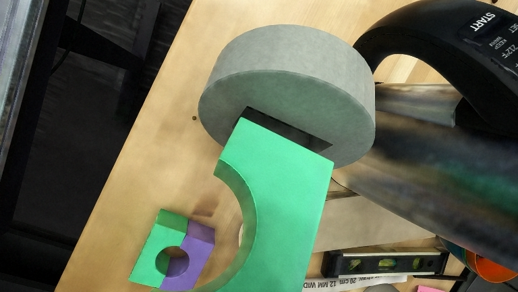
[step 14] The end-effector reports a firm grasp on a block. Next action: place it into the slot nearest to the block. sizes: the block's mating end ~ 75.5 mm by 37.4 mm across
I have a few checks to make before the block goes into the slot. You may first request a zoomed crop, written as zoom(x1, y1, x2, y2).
zoom(130, 2, 420, 292)
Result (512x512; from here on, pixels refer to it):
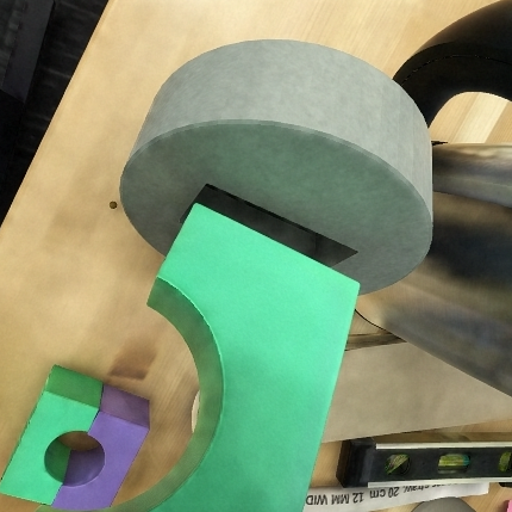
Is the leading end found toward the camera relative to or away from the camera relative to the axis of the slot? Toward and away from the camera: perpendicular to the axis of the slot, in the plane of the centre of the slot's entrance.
toward
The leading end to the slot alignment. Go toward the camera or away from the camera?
away
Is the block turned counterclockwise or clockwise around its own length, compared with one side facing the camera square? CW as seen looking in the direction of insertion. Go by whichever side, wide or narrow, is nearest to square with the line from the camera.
clockwise
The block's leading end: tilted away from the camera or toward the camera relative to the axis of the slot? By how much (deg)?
away, 1°
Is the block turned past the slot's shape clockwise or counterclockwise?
counterclockwise
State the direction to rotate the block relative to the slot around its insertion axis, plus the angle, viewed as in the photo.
clockwise, 8°
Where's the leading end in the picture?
[264, 259]
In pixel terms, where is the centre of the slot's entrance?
[265, 236]
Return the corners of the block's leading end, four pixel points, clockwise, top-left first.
[195, 199], [361, 282], [320, 308], [180, 239]
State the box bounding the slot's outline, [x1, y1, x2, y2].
[177, 181, 359, 278]
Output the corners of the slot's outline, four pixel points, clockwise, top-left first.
[205, 181], [359, 251], [311, 278], [177, 222]
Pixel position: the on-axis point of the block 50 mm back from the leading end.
[222, 365]
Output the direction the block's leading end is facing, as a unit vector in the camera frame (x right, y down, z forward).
[0.36, -0.81, 0.47]
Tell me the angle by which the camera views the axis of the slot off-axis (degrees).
59°
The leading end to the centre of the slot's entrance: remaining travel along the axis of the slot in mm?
14 mm
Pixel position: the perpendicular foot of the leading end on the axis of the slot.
[260, 263]
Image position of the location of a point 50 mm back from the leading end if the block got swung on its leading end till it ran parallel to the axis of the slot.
[241, 372]
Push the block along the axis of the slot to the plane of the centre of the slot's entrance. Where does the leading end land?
[269, 232]
